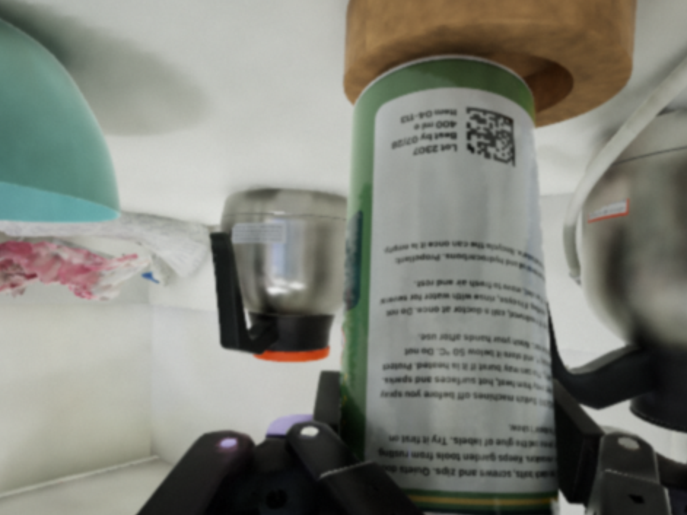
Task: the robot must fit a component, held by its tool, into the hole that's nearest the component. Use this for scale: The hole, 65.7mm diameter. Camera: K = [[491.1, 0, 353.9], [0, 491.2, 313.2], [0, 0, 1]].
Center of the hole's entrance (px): (477, 93)
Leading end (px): (440, 118)
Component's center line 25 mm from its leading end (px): (440, 179)
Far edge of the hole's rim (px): (473, 123)
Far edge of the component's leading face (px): (441, 165)
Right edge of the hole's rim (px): (571, 90)
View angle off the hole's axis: 69 deg
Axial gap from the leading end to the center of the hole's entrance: 11.1 mm
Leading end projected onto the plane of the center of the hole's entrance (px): (441, 87)
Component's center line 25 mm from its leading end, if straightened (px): (436, 187)

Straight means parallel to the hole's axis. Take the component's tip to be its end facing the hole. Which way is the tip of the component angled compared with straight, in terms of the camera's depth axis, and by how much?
Away from the camera, 17°

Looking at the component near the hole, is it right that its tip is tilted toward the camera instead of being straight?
No

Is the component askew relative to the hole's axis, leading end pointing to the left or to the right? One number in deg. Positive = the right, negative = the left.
-3

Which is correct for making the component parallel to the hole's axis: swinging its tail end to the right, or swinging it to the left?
Left

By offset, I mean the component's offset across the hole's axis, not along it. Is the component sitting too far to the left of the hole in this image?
Yes

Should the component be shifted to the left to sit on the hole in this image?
No

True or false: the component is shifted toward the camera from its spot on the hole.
True

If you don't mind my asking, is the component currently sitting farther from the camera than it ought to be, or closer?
closer
